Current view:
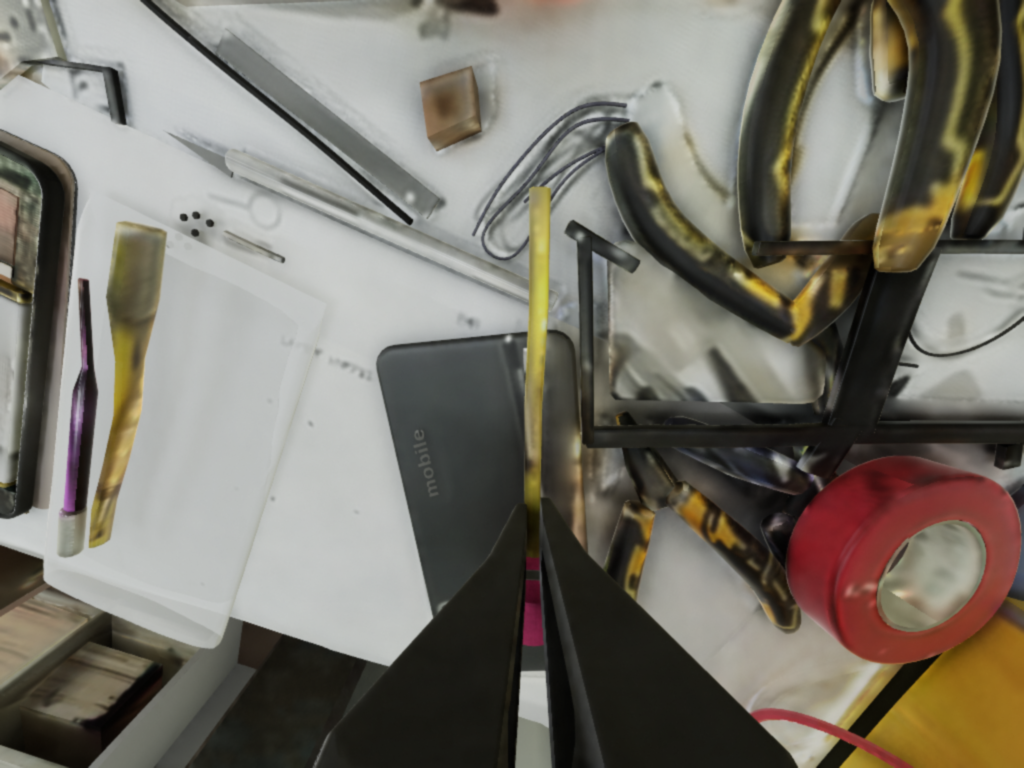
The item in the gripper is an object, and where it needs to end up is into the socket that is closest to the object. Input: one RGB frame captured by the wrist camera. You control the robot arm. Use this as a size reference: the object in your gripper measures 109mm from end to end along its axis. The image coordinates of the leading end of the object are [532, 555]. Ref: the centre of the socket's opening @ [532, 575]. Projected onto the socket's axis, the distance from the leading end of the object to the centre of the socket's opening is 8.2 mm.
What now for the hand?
Tilt the object's rear end 3° to the far side, pivoting on its leading end. Then guide it straight in.

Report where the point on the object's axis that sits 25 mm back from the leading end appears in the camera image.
[533, 491]

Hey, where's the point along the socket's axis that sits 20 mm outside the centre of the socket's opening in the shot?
[534, 524]

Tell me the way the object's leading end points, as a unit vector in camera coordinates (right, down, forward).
[0.00, 0.95, 0.31]

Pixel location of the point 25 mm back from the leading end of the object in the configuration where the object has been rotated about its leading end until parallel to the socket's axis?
[534, 489]

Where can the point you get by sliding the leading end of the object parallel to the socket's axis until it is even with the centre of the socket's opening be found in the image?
[532, 575]

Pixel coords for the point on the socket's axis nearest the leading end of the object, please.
[533, 555]
